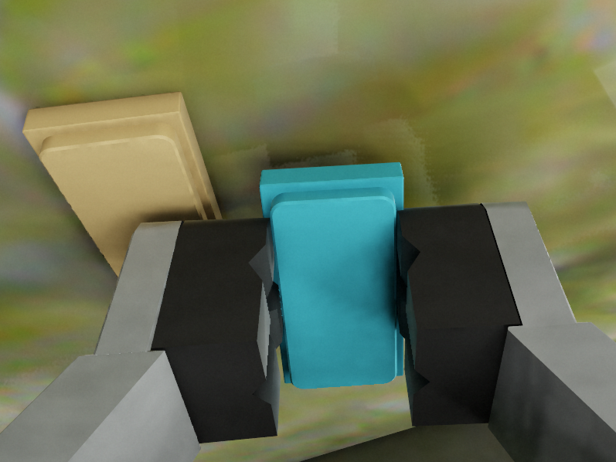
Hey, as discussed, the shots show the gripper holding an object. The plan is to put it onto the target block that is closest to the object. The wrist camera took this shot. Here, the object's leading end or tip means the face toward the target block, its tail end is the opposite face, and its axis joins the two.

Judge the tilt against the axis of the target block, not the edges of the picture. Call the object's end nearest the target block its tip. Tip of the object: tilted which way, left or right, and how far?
8° to the right

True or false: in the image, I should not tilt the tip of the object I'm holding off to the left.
False

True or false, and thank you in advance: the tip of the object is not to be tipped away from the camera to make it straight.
True

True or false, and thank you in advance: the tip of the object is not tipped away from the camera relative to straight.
False

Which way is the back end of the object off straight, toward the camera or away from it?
Toward the camera, by 20°.

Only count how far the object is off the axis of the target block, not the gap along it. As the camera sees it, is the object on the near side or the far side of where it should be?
the near side

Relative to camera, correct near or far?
Far

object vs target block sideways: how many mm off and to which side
22.3 mm, right

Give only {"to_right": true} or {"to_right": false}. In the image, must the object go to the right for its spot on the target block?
{"to_right": false}
